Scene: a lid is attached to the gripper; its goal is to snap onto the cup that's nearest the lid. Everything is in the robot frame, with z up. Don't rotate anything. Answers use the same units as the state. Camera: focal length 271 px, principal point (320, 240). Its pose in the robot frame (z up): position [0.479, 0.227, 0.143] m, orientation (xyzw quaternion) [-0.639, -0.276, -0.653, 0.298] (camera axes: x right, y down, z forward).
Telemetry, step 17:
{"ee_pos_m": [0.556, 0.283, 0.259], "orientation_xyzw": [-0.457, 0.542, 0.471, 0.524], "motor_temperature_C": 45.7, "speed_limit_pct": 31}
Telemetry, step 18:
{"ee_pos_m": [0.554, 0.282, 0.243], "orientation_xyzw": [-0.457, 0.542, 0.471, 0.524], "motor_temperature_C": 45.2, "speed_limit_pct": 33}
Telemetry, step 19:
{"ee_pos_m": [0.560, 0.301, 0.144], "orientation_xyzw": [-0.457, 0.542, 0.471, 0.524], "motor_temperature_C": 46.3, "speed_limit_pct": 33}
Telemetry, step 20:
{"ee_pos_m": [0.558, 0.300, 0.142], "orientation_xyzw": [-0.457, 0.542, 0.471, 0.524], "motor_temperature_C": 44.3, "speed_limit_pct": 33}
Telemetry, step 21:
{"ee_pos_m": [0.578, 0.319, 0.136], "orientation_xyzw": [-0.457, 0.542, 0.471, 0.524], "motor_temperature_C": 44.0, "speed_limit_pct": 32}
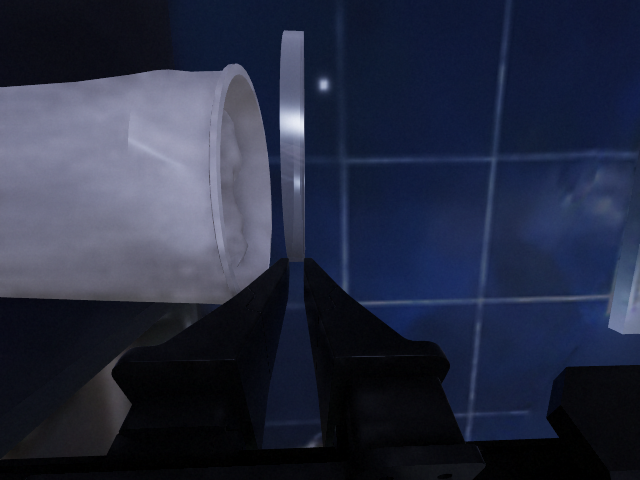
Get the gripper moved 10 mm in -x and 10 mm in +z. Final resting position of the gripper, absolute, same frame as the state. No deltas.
[0.568, 0.319, 0.146]

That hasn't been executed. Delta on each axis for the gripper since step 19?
[0.018, 0.018, -0.008]

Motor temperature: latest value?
44.0 C
